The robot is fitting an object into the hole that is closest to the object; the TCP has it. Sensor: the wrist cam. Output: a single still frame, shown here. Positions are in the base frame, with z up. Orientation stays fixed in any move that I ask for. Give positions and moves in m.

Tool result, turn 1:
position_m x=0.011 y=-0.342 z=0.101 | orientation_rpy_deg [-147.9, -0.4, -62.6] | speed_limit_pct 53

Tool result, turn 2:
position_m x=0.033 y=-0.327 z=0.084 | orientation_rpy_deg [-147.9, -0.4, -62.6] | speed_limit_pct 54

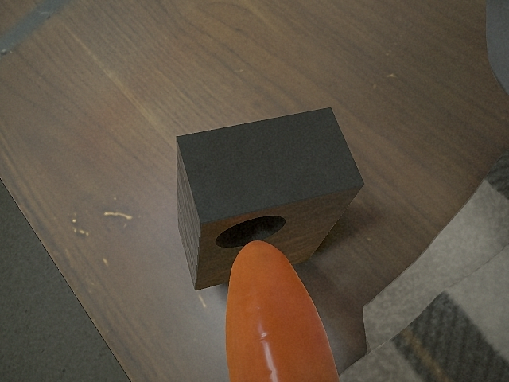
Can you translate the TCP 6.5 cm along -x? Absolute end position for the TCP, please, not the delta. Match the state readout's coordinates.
x=-0.032 y=-0.327 z=0.084
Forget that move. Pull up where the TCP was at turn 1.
x=0.011 y=-0.342 z=0.101
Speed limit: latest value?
54%
